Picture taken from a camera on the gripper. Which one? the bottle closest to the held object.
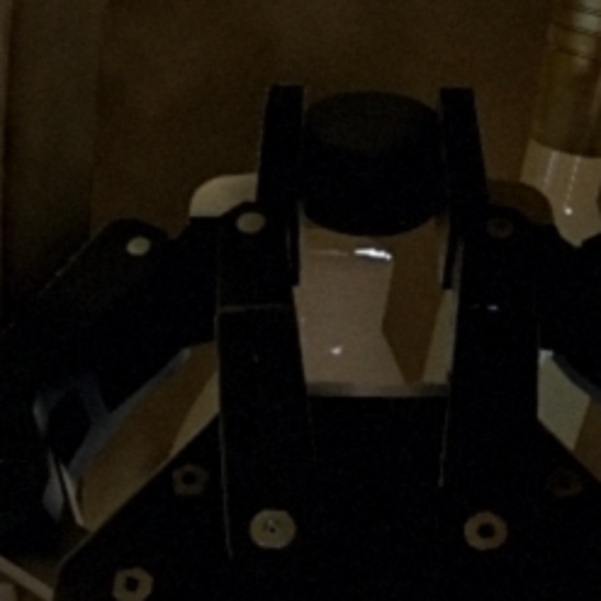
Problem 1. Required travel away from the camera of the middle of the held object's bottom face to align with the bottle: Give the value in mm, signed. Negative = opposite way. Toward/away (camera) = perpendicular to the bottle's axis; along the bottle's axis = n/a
0
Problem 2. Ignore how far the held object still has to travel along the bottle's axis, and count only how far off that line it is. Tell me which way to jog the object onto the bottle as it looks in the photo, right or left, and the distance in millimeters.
Left, 5 millimeters
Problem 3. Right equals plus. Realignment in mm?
-5 mm
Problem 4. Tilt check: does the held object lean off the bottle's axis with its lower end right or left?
Right
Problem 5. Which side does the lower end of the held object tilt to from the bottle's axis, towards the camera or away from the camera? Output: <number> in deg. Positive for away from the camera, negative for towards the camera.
11
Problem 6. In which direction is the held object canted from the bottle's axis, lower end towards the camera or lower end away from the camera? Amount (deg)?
11° away
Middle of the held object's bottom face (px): [368, 199]
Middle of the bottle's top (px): [336, 252]
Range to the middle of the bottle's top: 19.4 cm
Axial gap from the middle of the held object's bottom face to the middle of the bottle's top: 13 mm
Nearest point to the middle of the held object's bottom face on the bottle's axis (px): [346, 196]
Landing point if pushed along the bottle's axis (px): [358, 255]
